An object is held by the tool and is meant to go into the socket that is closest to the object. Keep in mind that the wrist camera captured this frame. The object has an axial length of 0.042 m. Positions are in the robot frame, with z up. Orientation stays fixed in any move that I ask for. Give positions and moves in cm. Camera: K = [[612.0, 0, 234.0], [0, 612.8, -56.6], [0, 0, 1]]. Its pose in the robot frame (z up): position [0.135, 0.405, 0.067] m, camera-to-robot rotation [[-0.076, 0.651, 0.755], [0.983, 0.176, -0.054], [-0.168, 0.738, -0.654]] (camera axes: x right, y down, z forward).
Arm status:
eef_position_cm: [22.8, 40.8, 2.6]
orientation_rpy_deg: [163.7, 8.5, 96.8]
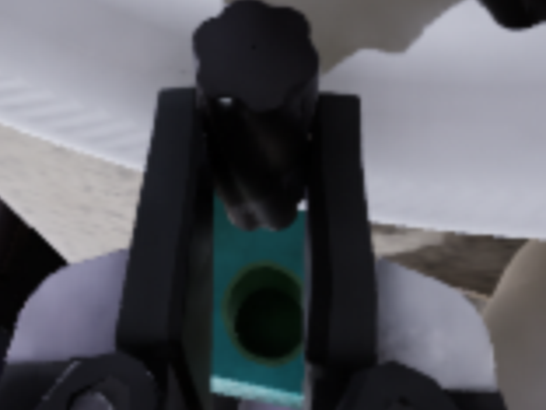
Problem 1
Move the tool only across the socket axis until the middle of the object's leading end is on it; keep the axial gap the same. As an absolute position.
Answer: [22.8, 40.9, 3.6]
